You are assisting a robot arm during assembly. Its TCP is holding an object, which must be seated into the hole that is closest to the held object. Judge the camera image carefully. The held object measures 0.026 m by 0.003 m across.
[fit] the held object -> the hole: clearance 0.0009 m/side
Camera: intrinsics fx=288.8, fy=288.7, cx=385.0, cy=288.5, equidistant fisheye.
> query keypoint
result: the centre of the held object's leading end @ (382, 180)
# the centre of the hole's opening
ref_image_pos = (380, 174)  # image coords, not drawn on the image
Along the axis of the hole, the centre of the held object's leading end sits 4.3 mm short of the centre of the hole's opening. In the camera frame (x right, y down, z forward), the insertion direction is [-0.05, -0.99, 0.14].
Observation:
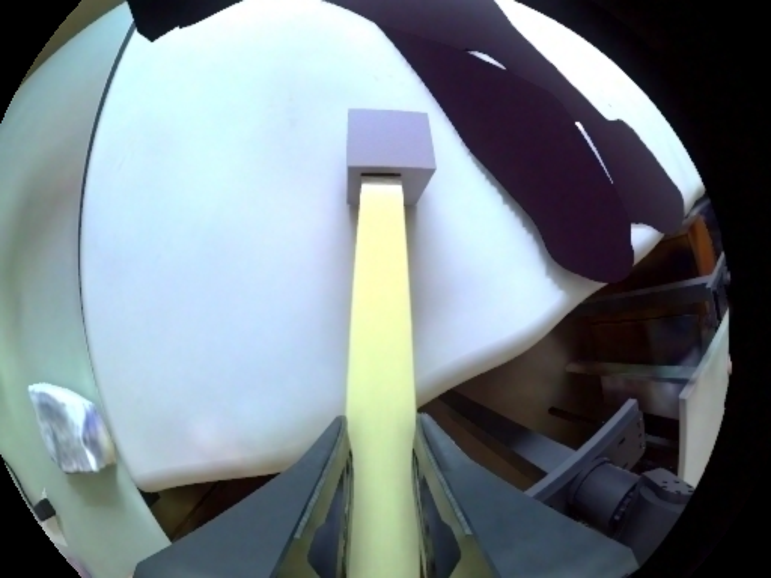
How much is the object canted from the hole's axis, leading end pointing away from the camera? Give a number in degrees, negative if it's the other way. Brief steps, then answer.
If it were straight, the object would be seen about 61° from end-on
It's seen about 33° from end-on
Its tail end leans 61 - 33 = 28° closer to the camera, so its leading end points farther from the camera
=> 28
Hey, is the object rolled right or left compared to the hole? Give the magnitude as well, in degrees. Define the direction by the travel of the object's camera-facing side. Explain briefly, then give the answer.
Across its leading end, its midline runs from (362, 178) to (401, 181)
Matched to the hole, that would run from (362, 178) to (401, 181)
So it's rolled about 0°
=> 0°
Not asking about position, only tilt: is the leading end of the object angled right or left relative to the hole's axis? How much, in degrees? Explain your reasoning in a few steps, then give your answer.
Leading end at (382, 180)
50 mm back along its center line: (381, 231)
If it were straight, that would be at (386, 252)
The difference has a component of 3.1 px left
At about 1.76 px/mm, that's 3.1 / 1.76 = 1.8 mm
Its tail end leans asin(1.8 / 50) = 2° that way, so its leading end points right
=> 2° right
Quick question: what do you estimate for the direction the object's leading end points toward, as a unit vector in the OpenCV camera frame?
[0.00, -0.82, 0.58]
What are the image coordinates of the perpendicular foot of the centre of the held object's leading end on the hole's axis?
(381, 180)
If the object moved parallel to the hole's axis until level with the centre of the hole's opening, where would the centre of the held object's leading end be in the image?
(381, 174)
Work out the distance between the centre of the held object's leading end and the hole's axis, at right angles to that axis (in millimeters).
0.6
